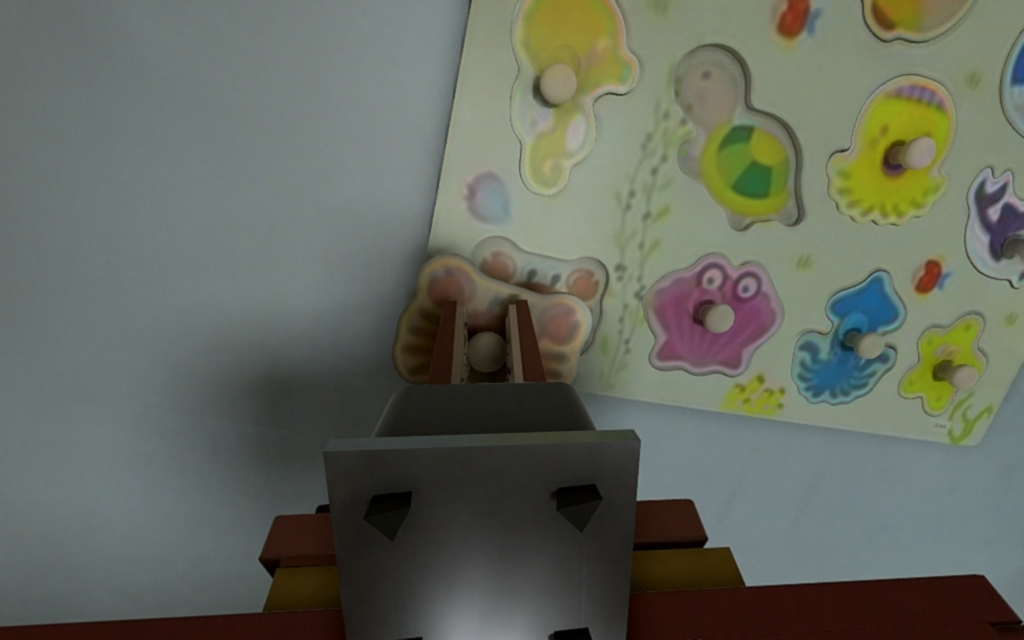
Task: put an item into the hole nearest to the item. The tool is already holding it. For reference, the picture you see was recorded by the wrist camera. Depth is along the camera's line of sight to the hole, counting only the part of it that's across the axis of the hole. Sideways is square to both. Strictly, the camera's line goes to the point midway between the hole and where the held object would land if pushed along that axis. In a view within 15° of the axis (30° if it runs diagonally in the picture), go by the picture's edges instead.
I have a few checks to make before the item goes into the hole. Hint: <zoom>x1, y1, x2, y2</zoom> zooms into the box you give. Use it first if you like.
<zoom>270, 140, 700, 570</zoom>
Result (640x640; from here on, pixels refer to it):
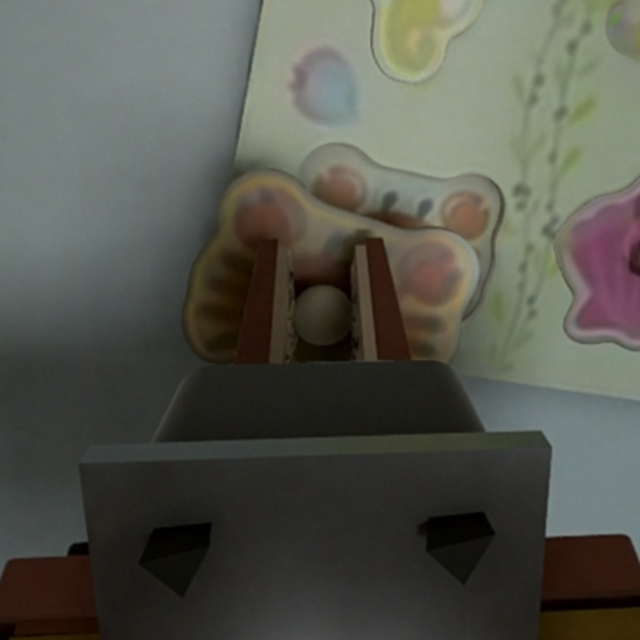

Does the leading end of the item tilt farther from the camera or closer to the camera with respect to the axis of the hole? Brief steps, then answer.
Leading end at (332, 294)
10 mm back along its center line: (332, 308)
If it were straight, that would be at (337, 309)
The difference has a component of 3.5 px closer to the camera
At about 4.63 px/mm, that's 3.5 / 4.63 = 0.8 mm
Its tail end leans asin(0.8 / 10) = 5° that way, so its leading end points farther from the camera
Answer: farther

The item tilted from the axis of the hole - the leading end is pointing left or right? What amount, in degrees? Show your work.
Leading end at (332, 294)
10 mm back along its center line: (332, 308)
If it were straight, that would be at (337, 309)
The difference has a component of 3.0 px left
At about 4.93 px/mm, that's 3.0 / 4.93 = 0.6 mm
Its tail end leans asin(0.6 / 10) = 3° that way, so its leading end points right
Answer: right, 3 degrees

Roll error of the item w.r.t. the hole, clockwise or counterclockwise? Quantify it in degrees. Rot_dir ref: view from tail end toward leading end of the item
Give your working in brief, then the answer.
Across its leading end, its midline runs from (198, 249) to (457, 336)
Matched to the hole, that would run from (195, 262) to (462, 324)
So it's rolled about 6° clockwise
Answer: clockwise, 6 degrees
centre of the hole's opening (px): (393, 241)
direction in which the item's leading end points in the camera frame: [-0.06, -0.24, 0.97]
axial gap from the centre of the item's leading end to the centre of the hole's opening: 31.0 mm
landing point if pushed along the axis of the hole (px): (319, 257)
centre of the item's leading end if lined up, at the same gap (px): (421, 274)
